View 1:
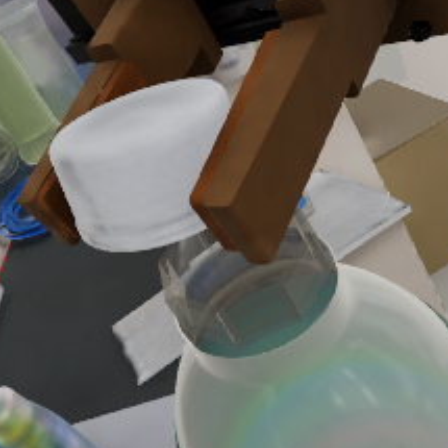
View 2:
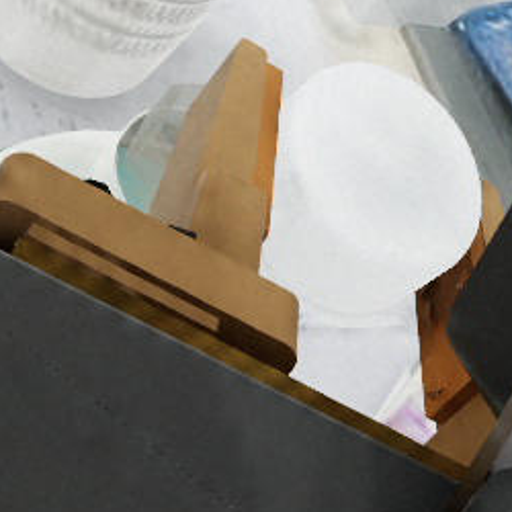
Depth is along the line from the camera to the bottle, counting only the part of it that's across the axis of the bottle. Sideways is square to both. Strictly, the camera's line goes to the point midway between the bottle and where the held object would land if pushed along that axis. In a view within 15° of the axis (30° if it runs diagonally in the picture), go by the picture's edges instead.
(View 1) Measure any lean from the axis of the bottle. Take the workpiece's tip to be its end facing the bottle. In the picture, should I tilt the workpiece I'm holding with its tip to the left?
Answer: No
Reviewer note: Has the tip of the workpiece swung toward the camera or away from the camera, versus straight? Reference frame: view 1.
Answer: The tip has swung 6° toward the camera.
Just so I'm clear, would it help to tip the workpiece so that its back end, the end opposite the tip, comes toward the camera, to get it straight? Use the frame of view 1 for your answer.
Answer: Yes
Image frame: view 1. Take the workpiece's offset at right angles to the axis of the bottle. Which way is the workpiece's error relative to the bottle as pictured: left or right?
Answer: Left
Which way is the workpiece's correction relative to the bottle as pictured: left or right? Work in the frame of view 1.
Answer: Right
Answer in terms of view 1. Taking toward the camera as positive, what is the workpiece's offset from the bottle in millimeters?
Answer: -13.6 mm
